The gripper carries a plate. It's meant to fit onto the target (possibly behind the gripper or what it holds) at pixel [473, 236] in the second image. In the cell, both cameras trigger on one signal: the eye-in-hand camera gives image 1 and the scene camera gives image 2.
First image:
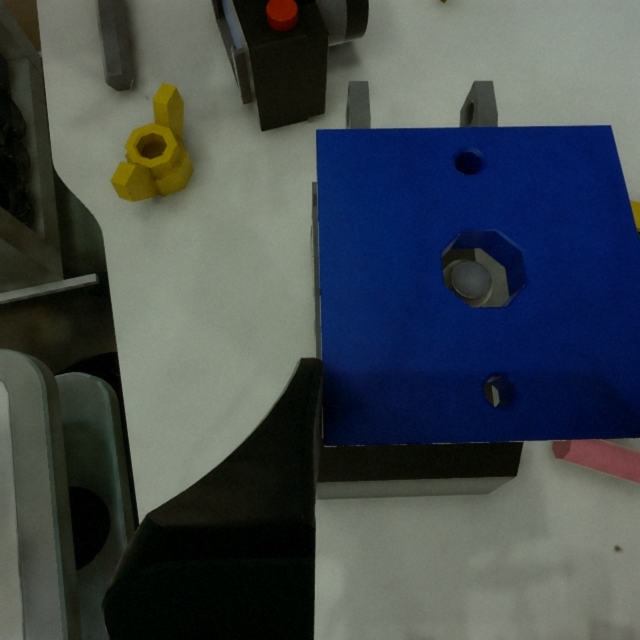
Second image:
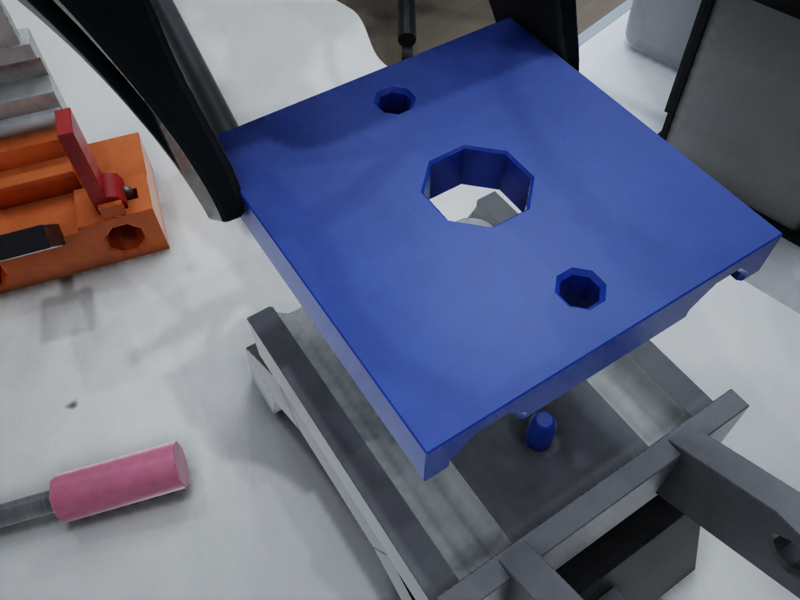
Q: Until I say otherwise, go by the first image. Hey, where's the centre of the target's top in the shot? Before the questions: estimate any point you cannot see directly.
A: (471, 278)
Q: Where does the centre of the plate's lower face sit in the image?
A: (469, 283)
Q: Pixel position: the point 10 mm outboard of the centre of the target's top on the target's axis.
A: (483, 266)
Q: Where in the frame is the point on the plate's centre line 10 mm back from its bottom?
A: (481, 270)
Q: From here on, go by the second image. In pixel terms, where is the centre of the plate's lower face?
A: (473, 222)
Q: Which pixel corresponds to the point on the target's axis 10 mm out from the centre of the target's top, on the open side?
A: (475, 206)
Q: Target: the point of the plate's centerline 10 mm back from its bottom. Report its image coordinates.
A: (477, 191)
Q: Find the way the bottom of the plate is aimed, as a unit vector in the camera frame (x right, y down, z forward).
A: [0.00, 0.58, 0.81]
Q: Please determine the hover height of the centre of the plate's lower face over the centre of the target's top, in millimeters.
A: 1.8 mm
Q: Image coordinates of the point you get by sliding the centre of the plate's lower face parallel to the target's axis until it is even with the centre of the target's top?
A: (472, 227)
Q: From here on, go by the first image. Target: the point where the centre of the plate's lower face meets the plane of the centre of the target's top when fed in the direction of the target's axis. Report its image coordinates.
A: (467, 285)
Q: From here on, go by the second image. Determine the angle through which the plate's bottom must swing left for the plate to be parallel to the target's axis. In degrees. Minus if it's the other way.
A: -2
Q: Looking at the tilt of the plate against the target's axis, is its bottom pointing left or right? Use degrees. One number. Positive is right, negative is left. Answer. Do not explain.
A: -2
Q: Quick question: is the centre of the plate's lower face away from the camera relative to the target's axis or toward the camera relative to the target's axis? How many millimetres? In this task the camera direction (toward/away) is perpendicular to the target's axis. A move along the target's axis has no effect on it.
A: away, 2.7 mm
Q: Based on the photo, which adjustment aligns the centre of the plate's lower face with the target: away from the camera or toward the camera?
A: toward
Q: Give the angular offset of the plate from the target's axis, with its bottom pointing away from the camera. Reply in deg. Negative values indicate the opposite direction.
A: 1
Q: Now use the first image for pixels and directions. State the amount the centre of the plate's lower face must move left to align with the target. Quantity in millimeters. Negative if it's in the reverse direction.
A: -1.4
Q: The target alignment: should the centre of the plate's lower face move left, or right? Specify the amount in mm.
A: right, 1.4 mm
